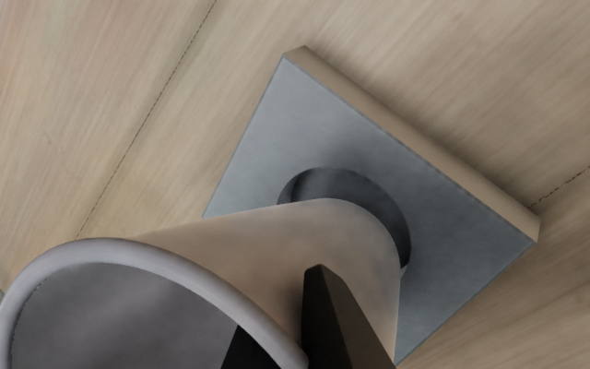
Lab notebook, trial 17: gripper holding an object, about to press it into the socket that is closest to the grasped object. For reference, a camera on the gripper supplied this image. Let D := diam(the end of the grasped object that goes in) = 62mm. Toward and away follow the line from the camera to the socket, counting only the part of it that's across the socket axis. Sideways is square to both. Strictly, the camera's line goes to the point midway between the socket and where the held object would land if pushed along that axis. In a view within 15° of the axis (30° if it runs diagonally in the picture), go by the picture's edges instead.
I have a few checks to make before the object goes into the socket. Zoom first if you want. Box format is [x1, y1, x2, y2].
[200, 79, 490, 369]
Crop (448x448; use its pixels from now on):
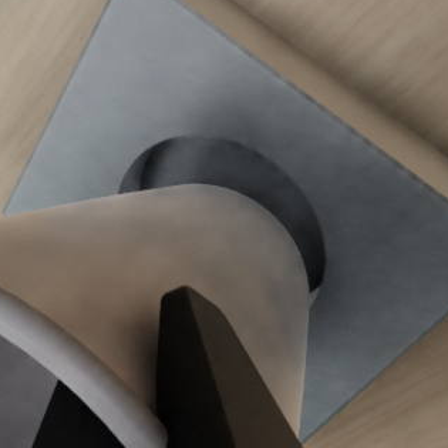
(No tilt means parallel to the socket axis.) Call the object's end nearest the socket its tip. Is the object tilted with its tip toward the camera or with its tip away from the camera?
It's tilted 9° with its tip away from the camera.
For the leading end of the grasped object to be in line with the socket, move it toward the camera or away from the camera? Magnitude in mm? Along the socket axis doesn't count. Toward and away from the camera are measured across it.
toward, 6.5 mm
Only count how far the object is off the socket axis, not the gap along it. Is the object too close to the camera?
No.
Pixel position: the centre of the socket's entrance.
(214, 240)
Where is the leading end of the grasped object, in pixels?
(210, 280)
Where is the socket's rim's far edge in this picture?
(162, 305)
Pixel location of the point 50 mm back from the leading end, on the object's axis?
(130, 365)
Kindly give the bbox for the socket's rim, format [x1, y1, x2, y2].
[116, 135, 325, 336]
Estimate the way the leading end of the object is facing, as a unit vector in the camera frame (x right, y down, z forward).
[0.42, -0.25, 0.87]
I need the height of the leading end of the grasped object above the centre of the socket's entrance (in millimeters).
6.8 mm
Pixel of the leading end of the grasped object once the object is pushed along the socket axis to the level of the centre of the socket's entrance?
(219, 268)
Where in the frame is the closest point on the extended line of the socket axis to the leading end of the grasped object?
(204, 251)
